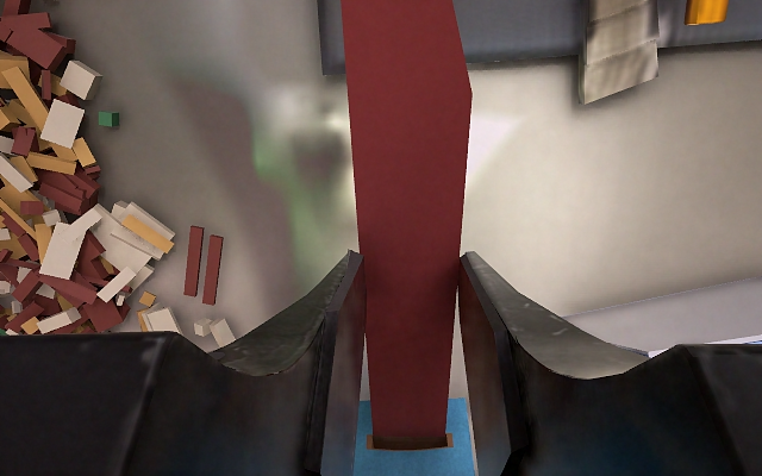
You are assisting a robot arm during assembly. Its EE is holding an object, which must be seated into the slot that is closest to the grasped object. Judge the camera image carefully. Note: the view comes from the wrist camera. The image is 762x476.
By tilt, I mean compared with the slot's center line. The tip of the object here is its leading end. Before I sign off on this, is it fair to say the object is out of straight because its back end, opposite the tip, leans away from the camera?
Yes
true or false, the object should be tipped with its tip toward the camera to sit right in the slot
false
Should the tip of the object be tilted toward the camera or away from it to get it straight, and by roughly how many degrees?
Away from the camera, 7°
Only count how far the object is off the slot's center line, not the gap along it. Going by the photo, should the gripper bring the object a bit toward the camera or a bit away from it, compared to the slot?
A bit toward the camera, 2.1 mm.
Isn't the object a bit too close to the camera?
No
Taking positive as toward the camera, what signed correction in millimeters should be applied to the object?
+2.1 mm
